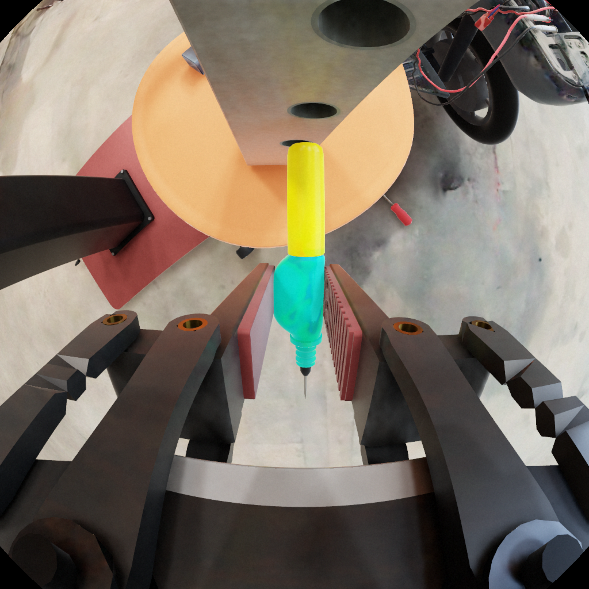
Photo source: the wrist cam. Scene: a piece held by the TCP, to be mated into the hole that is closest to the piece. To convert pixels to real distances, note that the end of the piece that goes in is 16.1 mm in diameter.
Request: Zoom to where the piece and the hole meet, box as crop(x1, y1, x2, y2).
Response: crop(210, 60, 400, 250)
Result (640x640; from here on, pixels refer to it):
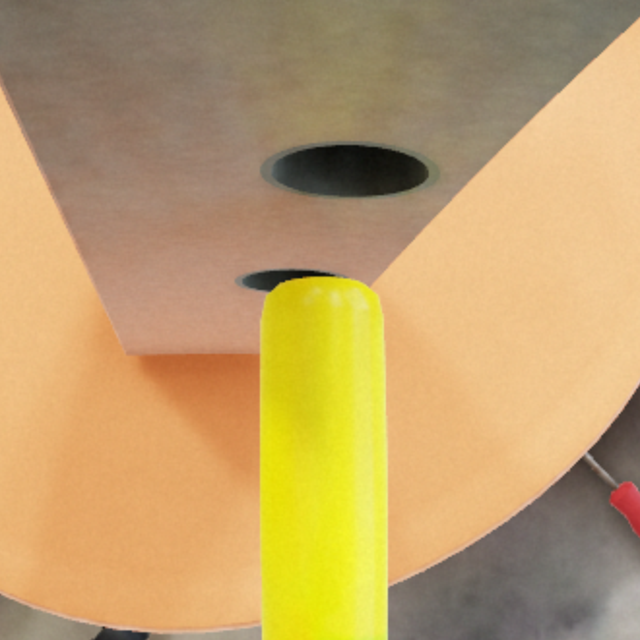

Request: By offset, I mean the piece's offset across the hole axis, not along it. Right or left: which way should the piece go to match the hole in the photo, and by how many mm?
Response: Right, 3 mm

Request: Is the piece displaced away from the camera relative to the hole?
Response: Yes

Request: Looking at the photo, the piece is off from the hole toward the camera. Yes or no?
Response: No

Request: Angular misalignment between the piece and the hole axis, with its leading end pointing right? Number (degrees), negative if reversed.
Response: -1.0

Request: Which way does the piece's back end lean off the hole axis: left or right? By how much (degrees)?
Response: Right, 1.0°

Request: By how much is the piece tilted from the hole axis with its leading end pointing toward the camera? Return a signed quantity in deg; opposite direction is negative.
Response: +0.7
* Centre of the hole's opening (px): (350, 172)
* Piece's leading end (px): (321, 281)
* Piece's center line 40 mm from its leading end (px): (324, 582)
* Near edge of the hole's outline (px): (351, 144)
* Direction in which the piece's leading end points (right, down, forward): [-0.01, -0.94, -0.33]
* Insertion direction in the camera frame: [0.01, -0.95, -0.32]
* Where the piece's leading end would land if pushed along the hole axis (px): (322, 190)
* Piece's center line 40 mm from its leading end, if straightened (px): (318, 583)
